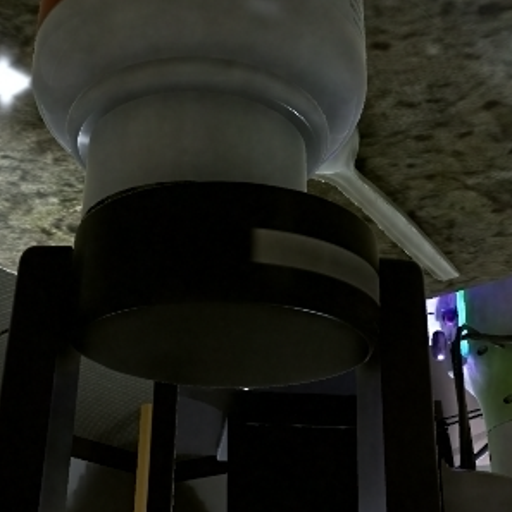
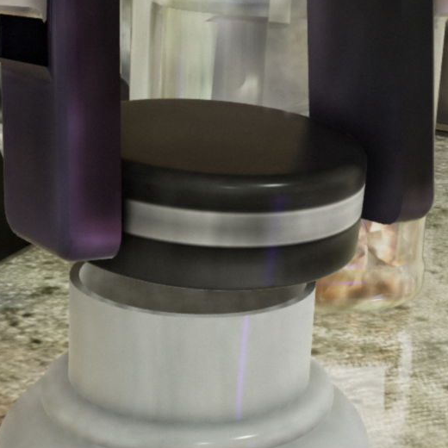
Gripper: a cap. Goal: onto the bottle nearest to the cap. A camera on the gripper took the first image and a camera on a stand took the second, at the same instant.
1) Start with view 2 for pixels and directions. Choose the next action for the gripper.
Tilt the cap's tail end 3° away from the viewer, pivoting on its leading end. Move the cap 2 mm to the left and 6 mm toward the viewer. Then slide it straight on.
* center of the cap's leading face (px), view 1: [226, 246]
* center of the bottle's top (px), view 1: [194, 238]
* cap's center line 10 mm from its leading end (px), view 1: [224, 318]
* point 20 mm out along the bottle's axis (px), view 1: [187, 376]
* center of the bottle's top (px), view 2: [194, 274]
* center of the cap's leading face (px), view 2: [209, 236]
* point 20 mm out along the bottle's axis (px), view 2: [200, 124]
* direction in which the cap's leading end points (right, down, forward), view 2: [-0.12, 0.93, 0.34]
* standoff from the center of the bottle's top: 3 mm
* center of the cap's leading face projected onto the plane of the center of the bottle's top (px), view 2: [208, 260]
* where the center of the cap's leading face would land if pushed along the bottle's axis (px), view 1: [227, 223]
